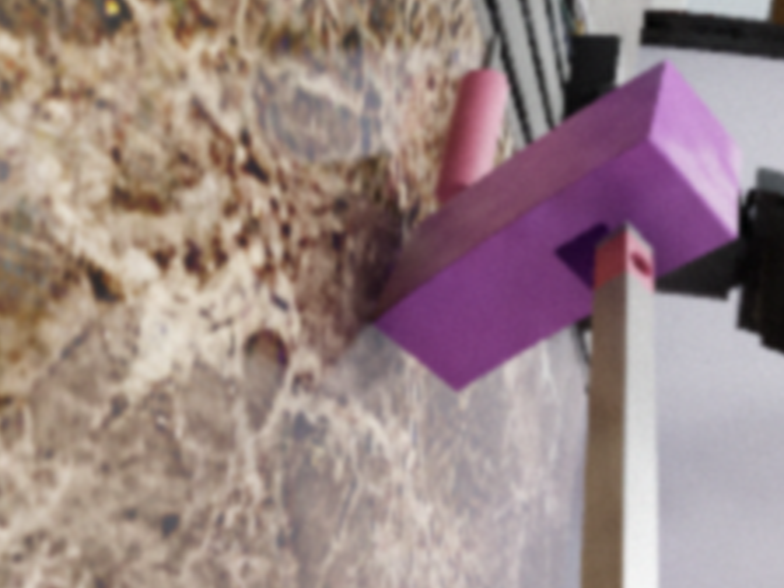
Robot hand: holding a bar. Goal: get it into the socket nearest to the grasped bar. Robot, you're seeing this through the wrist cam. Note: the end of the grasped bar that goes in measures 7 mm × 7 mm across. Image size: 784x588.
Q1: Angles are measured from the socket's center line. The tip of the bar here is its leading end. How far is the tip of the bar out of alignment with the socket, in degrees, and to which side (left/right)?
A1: 5 degrees, left
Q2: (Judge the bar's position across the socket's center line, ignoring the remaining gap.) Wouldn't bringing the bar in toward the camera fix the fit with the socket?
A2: No
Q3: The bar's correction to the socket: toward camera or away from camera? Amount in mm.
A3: Away from camera, 8.9 mm.
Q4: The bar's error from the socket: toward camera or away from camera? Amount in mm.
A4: Toward camera, 8.9 mm.
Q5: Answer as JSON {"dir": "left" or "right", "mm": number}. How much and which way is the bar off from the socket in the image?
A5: {"dir": "right", "mm": 3.7}
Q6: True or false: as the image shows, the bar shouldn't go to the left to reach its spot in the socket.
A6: False
